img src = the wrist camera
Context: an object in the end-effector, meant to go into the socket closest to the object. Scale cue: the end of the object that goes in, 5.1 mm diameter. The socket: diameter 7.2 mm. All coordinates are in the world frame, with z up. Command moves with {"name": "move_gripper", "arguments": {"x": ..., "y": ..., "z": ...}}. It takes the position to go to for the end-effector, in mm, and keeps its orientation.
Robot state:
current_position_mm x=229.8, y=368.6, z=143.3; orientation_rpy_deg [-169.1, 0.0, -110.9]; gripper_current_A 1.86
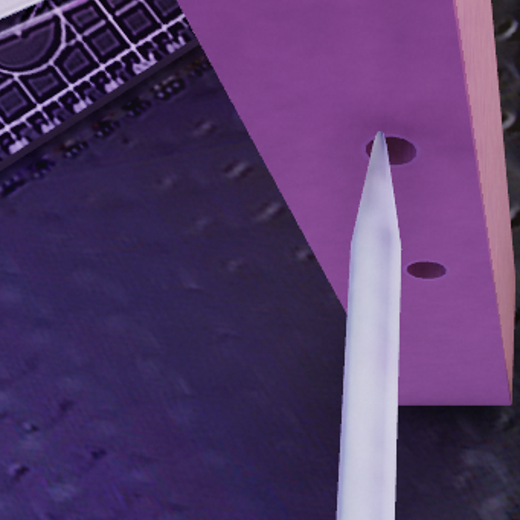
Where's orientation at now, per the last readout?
[-169.1, 0.0, -110.9]
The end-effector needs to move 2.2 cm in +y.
{"name": "move_gripper", "arguments": {"x": 229.8, "y": 390.6, "z": 143.3}}
